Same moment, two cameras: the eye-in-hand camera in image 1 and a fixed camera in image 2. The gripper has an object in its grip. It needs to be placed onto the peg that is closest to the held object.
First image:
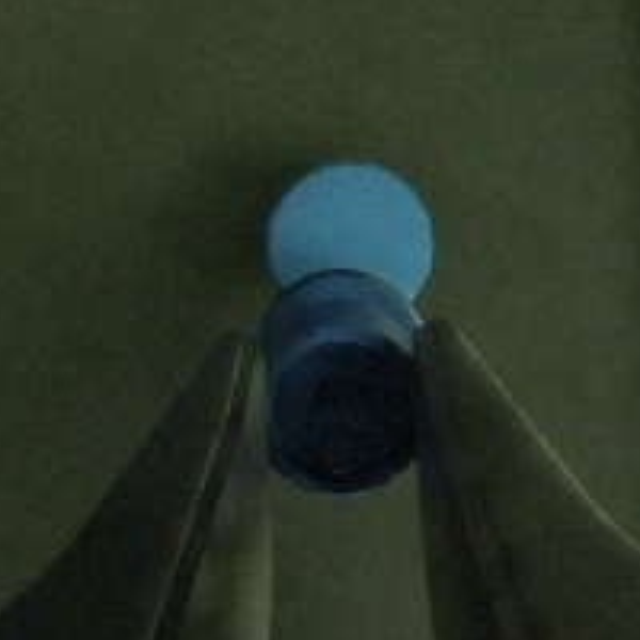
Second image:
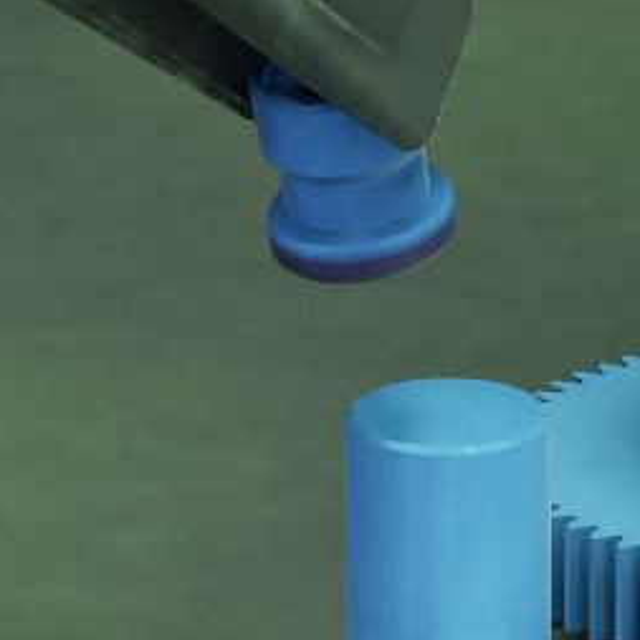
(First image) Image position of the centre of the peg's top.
(349, 244)
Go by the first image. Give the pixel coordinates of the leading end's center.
(340, 350)
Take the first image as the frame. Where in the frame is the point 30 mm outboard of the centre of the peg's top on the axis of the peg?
(356, 249)
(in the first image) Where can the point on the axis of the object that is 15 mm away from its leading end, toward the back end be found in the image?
(341, 413)
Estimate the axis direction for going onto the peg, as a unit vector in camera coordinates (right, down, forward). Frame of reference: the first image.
[-0.04, 0.11, 0.99]
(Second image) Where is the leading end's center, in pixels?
(365, 238)
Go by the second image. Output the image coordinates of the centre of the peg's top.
(448, 412)
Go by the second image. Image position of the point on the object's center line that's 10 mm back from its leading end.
(344, 123)
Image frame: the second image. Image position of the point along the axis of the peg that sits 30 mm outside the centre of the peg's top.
(447, 42)
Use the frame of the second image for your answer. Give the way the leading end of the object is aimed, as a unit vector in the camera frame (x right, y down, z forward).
[0.18, 0.87, 0.46]
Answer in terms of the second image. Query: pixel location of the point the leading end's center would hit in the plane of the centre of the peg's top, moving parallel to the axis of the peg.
(366, 440)
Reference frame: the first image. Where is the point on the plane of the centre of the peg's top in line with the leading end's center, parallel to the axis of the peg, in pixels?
(338, 336)
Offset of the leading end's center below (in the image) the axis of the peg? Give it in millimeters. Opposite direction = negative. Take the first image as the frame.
9
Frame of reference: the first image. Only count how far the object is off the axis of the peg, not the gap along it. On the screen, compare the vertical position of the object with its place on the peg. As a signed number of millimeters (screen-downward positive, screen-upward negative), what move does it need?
-9 mm
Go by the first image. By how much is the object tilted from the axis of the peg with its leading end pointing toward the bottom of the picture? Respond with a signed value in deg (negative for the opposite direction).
-13
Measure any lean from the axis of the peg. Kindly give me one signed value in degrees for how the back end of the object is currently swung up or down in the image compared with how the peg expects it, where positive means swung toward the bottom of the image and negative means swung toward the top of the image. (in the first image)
+13°
